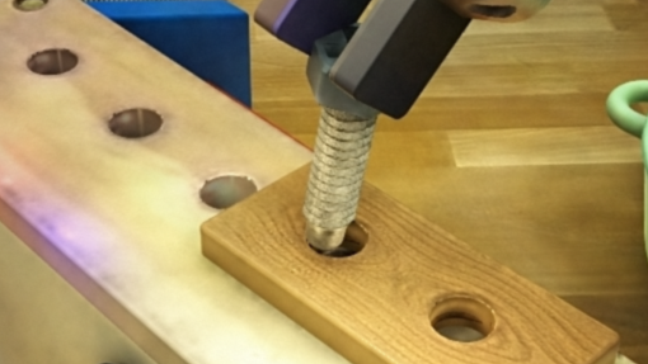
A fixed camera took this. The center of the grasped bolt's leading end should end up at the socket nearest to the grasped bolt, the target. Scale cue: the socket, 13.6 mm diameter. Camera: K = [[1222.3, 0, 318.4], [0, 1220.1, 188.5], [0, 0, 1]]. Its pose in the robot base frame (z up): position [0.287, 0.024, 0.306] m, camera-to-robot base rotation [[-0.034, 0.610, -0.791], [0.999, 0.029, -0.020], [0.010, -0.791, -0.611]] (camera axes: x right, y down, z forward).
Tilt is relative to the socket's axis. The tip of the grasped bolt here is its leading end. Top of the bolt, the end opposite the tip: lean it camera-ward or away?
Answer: Away

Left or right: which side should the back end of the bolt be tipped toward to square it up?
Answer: Left

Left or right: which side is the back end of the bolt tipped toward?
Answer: Right

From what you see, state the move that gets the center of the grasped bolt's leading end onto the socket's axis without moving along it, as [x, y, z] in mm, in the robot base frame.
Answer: [-4.5, 2.9, 0.0]

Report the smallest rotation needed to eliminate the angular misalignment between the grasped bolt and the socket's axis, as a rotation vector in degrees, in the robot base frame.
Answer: [8, -4, 0]

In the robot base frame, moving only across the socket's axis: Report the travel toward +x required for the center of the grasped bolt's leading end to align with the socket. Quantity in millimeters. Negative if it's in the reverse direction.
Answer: -4.5

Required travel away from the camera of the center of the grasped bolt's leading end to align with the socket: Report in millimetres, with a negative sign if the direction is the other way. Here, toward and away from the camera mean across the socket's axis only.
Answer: 4.4

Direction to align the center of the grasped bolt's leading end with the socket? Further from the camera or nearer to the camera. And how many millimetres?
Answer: further, 4.4 mm
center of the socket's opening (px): (337, 236)
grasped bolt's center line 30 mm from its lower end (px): (344, 132)
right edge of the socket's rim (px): (367, 237)
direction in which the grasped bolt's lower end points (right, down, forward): [-0.14, 0.74, 0.66]
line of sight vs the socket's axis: 50°
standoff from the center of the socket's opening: 3.3 mm
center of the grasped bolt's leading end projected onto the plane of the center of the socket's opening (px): (323, 249)
